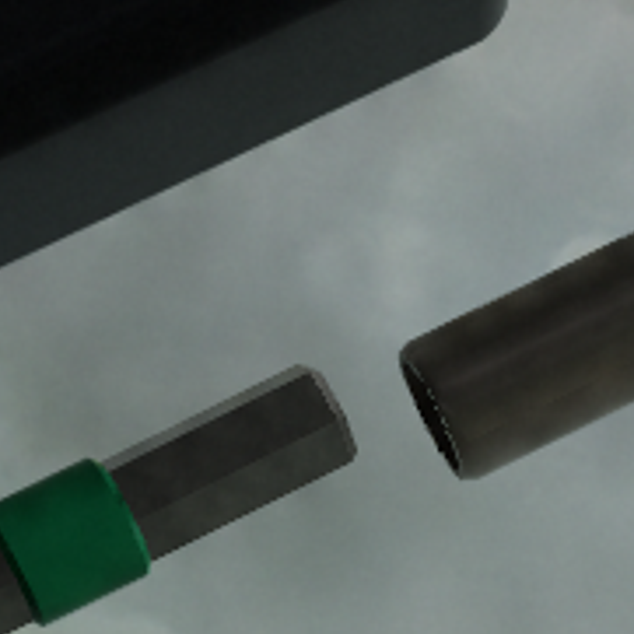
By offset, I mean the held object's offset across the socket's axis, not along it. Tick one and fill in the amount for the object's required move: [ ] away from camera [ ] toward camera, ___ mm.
Away from camera, 4.3 mm
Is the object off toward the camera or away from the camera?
toward the camera
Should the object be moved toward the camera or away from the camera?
away from the camera
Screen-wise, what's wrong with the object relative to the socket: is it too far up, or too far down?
It's too far up on the screen.
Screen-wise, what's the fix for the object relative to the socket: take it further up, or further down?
Take it further down on the screen.
